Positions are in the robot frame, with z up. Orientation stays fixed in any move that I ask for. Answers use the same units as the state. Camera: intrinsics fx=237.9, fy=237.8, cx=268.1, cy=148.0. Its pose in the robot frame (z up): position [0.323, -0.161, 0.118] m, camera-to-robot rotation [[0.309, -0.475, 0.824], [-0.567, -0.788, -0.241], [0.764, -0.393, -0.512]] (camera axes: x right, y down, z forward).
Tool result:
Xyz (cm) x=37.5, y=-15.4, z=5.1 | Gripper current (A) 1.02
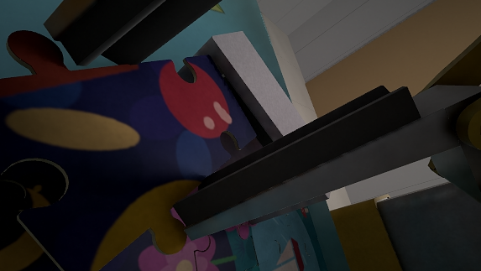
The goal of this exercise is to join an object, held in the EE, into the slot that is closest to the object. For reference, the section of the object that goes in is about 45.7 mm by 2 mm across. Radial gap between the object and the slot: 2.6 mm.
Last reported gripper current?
1.02 A
